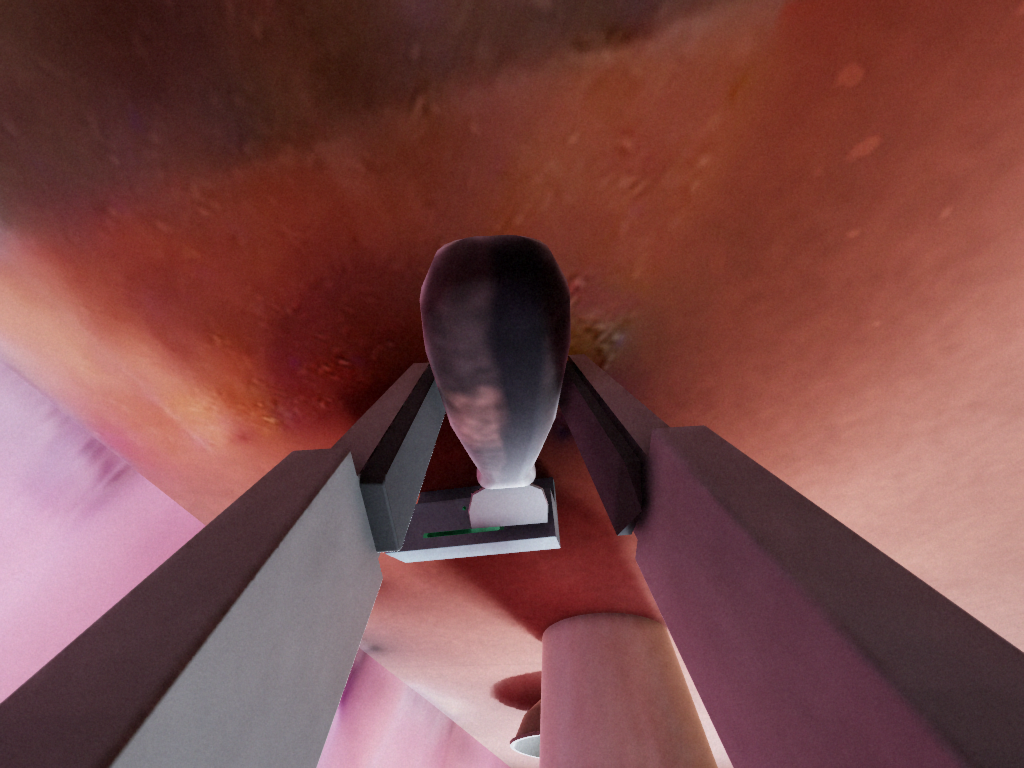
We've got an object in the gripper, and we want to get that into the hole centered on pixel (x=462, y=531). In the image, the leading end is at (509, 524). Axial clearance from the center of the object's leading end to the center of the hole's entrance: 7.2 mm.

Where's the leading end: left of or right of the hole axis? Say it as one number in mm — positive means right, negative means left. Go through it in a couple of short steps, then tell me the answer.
Leading end at (509, 524), hole at (462, 531)
Gap along the axis ≈ 7.2 mm
Pushed straight in, it lands at (511, 528)
Its miss has a component of 48.9 px right
Scale that way ≈ 1.44 px/mm
Offset = 48.9 / 1.44 = 34.0 mm
Answer: +34.0
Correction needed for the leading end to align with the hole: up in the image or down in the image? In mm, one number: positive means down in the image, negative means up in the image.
+0.3
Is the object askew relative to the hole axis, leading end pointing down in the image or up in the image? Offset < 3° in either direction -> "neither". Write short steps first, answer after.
Leading end at (509, 524)
50 mm back along its center line: (508, 502)
If it were straight, that would be at (489, 497)
The difference has a component of 6.3 px down in the image
At about 1.9 px/mm, that's 6.3 / 1.9 = 3.3 mm
Its rear end leans asin(3.3 / 50) = 4° that way, so its leading end points up in the image
Answer: Up
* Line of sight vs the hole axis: 25°
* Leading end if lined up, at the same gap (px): (459, 528)
